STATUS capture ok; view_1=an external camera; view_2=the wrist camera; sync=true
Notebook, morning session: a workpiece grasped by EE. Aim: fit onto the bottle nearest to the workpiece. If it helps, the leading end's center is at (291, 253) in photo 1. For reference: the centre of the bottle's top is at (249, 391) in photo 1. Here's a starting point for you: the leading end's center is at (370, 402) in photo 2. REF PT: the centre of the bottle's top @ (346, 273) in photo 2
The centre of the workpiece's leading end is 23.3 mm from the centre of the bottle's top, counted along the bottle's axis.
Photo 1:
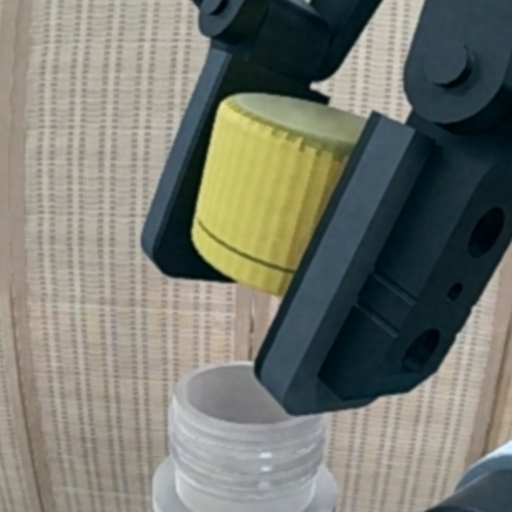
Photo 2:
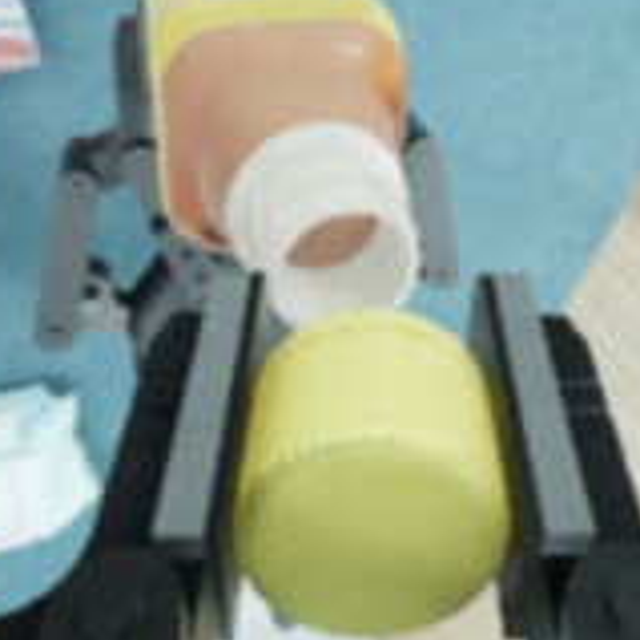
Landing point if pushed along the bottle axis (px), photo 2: (331, 299)
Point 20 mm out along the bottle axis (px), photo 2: (381, 355)
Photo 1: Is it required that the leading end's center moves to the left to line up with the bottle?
Yes
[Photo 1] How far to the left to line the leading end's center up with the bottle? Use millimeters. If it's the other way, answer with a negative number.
5.1
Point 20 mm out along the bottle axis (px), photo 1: (256, 273)
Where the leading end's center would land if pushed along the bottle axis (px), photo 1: (280, 391)
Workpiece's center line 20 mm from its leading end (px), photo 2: (372, 537)
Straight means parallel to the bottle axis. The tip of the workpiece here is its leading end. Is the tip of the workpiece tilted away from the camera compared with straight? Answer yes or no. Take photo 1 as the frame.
yes
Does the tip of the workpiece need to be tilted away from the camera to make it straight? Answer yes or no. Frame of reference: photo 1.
no
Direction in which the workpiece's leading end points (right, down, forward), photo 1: [-0.26, 0.84, 0.47]
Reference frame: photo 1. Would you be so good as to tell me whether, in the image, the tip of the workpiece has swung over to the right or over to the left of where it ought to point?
It has swung 9° over to the left.
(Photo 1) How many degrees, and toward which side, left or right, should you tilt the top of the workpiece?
9 degrees, left
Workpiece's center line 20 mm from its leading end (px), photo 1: (326, 128)
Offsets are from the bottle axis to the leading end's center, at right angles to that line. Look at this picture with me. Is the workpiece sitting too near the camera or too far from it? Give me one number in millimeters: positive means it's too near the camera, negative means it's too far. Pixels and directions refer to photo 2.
-3.5 mm
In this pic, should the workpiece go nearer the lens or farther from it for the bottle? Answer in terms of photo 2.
Nearer
